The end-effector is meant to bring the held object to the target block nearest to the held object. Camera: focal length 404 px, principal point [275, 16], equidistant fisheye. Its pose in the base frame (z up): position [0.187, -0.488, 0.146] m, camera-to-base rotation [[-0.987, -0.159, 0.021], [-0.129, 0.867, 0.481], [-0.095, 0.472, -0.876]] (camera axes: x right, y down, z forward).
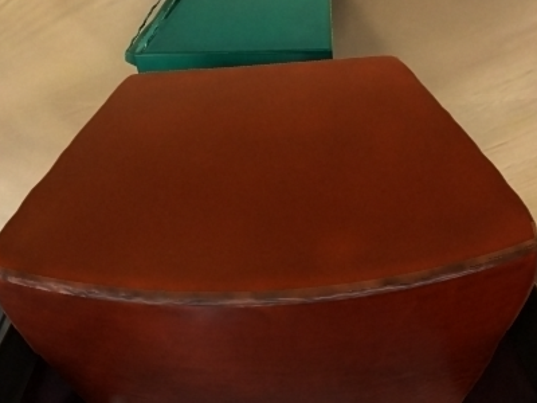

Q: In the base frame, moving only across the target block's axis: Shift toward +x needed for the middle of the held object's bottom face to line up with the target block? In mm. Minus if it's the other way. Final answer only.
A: 9.2

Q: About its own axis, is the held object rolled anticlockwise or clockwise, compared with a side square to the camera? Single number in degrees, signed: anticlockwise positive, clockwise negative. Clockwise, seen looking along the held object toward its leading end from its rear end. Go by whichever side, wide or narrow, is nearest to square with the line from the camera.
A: 3

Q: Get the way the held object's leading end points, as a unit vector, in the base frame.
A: [0.08, 0.27, -0.96]

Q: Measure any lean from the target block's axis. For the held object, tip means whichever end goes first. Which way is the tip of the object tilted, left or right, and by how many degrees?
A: Left, 4 degrees

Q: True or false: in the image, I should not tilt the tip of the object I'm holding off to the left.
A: True

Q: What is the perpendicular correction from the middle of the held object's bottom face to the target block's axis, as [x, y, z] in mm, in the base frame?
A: [9.2, 3.2, 0.0]

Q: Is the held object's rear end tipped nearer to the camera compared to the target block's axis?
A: yes

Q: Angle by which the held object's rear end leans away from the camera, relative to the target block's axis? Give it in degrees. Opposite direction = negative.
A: -16

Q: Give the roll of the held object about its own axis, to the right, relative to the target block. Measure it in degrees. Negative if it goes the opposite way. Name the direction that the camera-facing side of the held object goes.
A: 1

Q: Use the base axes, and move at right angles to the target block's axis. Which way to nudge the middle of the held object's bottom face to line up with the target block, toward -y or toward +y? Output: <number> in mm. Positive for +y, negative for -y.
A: 3.2

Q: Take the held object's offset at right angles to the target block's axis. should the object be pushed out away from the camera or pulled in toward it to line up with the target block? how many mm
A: pushed out away from the camera, 3.4 mm

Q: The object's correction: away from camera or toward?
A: Away from the camera.
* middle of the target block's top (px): [237, 129]
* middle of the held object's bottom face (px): [270, 175]
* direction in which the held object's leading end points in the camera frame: [-0.02, -0.24, 0.97]
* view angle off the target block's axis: 46°
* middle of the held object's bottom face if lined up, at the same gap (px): [225, 177]
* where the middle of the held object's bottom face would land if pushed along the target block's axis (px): [277, 126]
